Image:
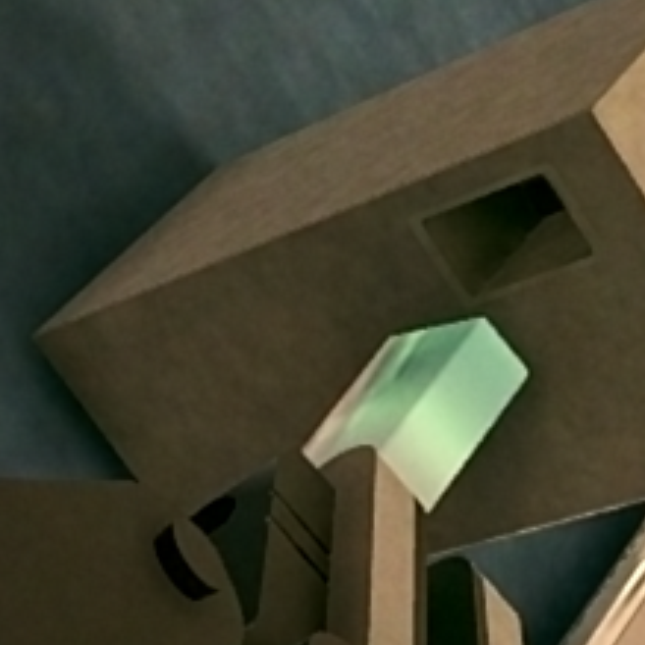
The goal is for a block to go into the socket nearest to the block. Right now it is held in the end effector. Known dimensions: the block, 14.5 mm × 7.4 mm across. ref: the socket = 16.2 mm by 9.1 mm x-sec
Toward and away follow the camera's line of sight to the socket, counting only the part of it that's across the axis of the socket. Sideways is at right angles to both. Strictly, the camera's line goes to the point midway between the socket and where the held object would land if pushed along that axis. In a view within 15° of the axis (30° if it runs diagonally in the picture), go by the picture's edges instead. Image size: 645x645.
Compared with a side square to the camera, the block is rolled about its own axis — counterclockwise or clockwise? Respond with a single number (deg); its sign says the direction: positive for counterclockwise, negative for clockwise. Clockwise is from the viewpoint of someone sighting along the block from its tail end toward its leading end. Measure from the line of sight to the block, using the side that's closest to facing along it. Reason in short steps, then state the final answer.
Across its leading end, its midline runs from x=435, y=324 to x=483, y=381
Square to the camera, that would run from x=427, y=329 to x=491, y=376
So it's rolled about 25° clockwise
=> -25

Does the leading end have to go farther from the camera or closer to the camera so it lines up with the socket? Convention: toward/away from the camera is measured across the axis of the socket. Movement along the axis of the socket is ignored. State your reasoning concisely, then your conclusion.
Leading end at x=459, y=353, socket at x=505, y=237
Gap along the axis ≈ 5.6 mm
Pushed straight in, it lands at x=487, y=320
Its miss has a component of 74.5 px farther from the camera
Scale that way ≈ 7.52 px/mm
Offset = 74.5 / 7.52 = 9.9 mm
=> closer

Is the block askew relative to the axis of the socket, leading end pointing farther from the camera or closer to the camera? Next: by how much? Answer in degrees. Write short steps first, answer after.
If it were straight, the block would be seen about 47° from end-on
It's seen about 59° from end-on
Its tail end leans 59 - 47 = 12° farther from the camera, so its leading end points closer to the camera
=> 12 degrees closer

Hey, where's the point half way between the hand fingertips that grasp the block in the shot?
x=340, y=630

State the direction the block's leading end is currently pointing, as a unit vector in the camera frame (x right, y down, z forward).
[0.48, -0.67, 0.56]

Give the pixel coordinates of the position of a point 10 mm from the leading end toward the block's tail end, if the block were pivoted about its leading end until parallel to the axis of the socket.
x=406, y=414
